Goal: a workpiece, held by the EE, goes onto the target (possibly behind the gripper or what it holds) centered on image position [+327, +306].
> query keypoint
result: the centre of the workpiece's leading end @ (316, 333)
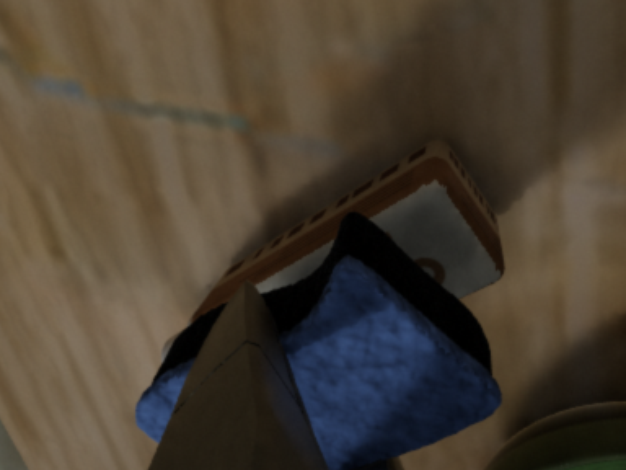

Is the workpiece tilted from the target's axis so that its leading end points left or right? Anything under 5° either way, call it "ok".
left
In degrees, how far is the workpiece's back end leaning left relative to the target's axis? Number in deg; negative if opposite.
-6
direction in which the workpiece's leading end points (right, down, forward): [0.14, -0.44, 0.89]
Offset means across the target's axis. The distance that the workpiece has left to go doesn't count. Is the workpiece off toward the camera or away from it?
toward
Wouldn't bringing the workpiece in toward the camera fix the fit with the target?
No
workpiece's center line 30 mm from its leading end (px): (307, 384)
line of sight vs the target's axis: 36°
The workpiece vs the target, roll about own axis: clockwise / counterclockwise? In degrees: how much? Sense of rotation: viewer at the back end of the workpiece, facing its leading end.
counterclockwise, 7°
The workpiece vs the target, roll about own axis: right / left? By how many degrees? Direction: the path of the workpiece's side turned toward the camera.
left, 7°
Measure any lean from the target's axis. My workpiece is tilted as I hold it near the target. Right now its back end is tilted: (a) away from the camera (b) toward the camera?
b
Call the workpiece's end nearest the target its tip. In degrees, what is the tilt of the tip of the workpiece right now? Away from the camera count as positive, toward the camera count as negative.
+2°
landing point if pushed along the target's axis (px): (332, 289)
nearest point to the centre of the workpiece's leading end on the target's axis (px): (311, 352)
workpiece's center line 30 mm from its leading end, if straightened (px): (297, 383)
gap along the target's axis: 34.3 mm
